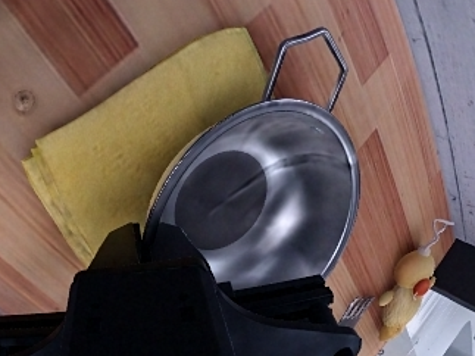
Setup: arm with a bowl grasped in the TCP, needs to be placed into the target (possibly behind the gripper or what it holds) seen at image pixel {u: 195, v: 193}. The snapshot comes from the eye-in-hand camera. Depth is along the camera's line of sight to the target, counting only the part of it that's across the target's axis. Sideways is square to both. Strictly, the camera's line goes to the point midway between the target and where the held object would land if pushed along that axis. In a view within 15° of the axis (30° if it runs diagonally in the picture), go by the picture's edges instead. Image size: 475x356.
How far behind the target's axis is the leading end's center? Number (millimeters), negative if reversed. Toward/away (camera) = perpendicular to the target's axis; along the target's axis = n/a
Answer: 9.5

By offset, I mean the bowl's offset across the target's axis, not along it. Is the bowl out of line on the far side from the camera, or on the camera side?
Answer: On the far side from the camera, 9.5 mm.

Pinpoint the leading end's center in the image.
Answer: (222, 201)

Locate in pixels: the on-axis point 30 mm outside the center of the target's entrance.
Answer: (239, 222)

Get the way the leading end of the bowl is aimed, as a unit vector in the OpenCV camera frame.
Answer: [-0.46, -0.27, 0.84]

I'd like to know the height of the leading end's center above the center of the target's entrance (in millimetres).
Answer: 5.5

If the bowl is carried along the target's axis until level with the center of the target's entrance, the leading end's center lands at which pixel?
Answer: (214, 197)
